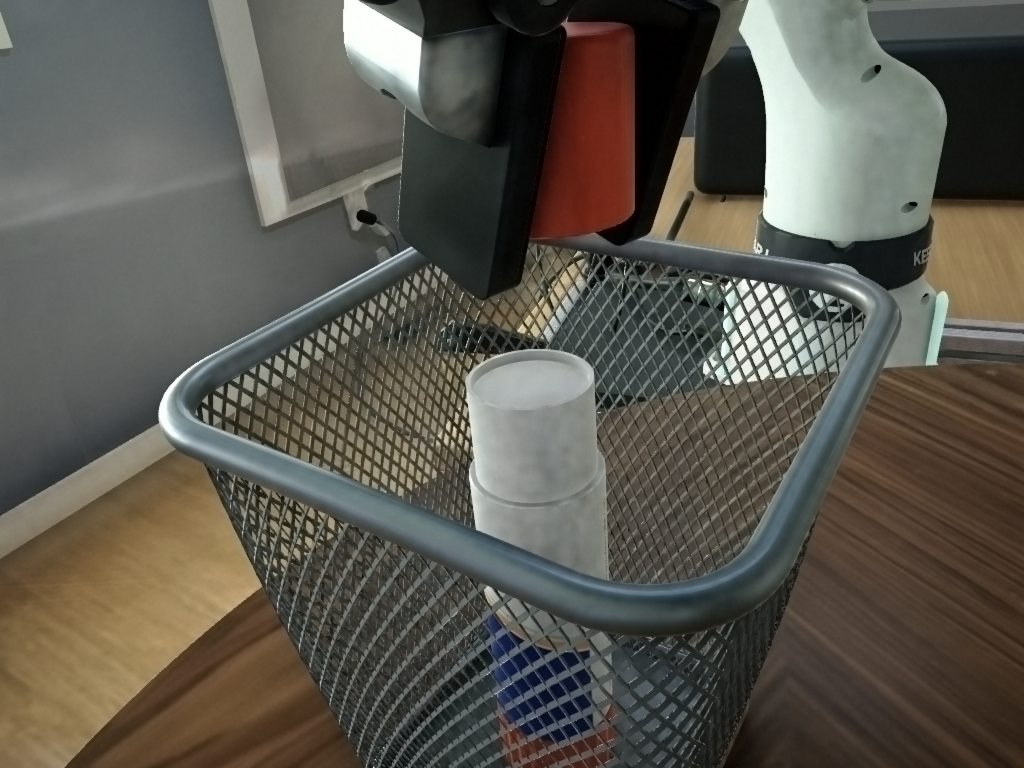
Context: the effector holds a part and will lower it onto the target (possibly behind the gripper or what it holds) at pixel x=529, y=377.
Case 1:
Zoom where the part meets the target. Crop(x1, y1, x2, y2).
crop(400, 80, 770, 450)
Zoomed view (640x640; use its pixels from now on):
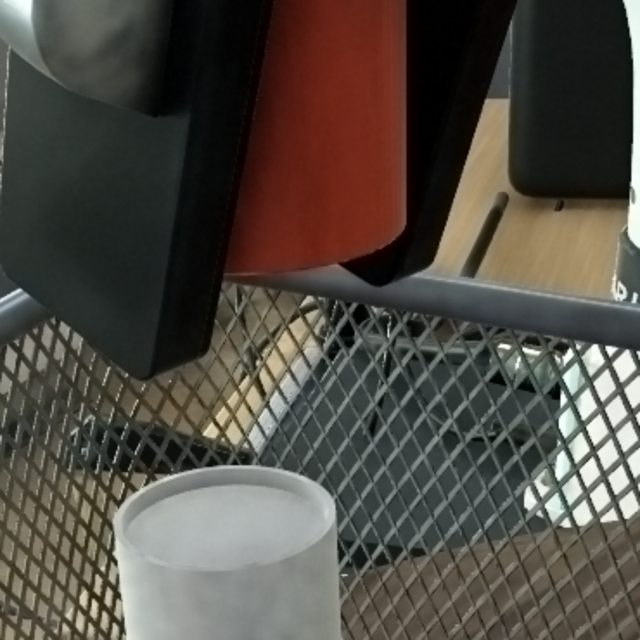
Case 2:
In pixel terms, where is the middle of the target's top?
(224, 514)
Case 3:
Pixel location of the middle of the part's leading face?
(255, 229)
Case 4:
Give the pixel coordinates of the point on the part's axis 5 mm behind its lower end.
(253, 173)
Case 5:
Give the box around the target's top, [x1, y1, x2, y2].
[114, 464, 335, 570]
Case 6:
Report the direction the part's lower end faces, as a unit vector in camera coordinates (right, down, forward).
[0.07, 0.88, 0.47]
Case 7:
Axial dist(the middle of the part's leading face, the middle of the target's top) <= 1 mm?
no
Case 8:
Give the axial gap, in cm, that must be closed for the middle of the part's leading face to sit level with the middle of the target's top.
3.07 cm
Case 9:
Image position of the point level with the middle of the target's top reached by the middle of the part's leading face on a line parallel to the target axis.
(274, 527)
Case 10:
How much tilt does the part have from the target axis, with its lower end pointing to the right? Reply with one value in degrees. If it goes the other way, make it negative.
-0.9
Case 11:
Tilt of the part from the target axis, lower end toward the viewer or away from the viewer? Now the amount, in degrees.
0.4° toward
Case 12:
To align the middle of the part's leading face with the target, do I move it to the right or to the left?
left
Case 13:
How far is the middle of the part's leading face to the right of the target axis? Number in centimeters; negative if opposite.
0.49
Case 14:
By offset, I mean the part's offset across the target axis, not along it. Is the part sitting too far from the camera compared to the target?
No
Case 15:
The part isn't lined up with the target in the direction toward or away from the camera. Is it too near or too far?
Too near
